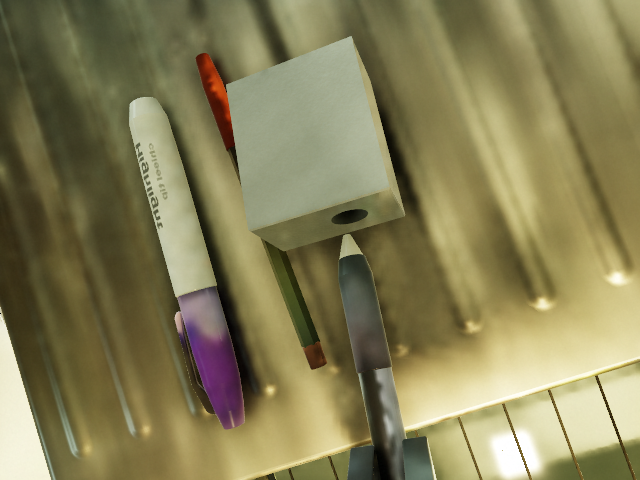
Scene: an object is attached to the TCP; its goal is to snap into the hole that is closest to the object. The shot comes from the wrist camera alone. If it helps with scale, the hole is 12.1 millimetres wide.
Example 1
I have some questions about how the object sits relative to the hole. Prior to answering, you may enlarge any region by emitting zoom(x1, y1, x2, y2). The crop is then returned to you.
zoom(230, 150, 420, 340)
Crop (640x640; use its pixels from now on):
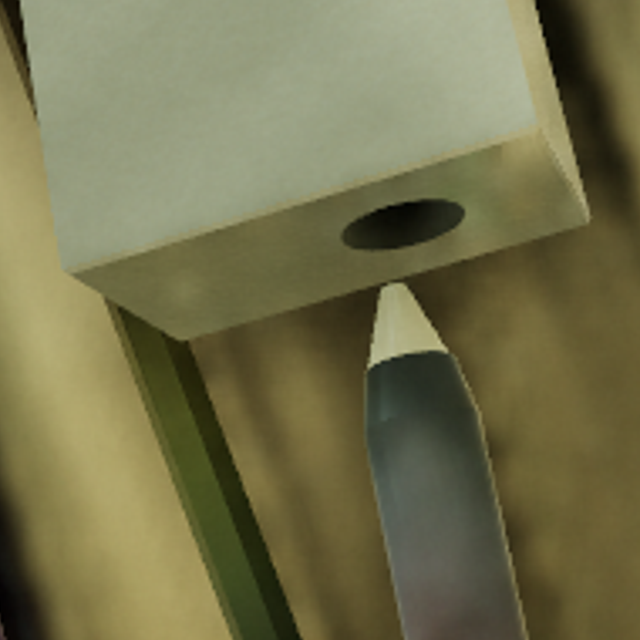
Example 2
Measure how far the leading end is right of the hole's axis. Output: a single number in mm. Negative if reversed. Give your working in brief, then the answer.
Leading end at (392, 286), hole at (403, 226)
Gap along the axis ≈ 3.9 mm
Pushed straight in, it lands at (384, 249)
Its miss has a component of 22.8 px left
Scale that way ≈ 10.37 px/mm
Offset = 22.8 / 10.37 = 2.2 mm
Final answer: -2.2
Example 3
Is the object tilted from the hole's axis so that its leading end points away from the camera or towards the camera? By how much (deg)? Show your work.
If it were straight, the object would be seen about 72° from end-on
It's seen about 73° from end-on
Its tail end leans 73 - 72 = 1° away from the camera, so its leading end points towards the camera
Final answer: Towards, 1 deg
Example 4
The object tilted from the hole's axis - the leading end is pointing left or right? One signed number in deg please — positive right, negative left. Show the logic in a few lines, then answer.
Leading end at (392, 286)
20 mm back along its center line: (434, 485)
If it were straight, that would be at (435, 484)
The difference has a component of 2.0 px left
At about 10.67 px/mm, that's 2.0 / 10.67 = 0.2 mm
Its tail end leans asin(0.2 / 20) = 1° that way, so its leading end points right
Final answer: 1
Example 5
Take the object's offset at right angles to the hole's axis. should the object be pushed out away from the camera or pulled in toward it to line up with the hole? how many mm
pulled in toward the camera, 5.4 mm
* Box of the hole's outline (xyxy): [341, 199, 465, 250]
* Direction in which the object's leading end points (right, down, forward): [-0.18, -0.94, 0.30]
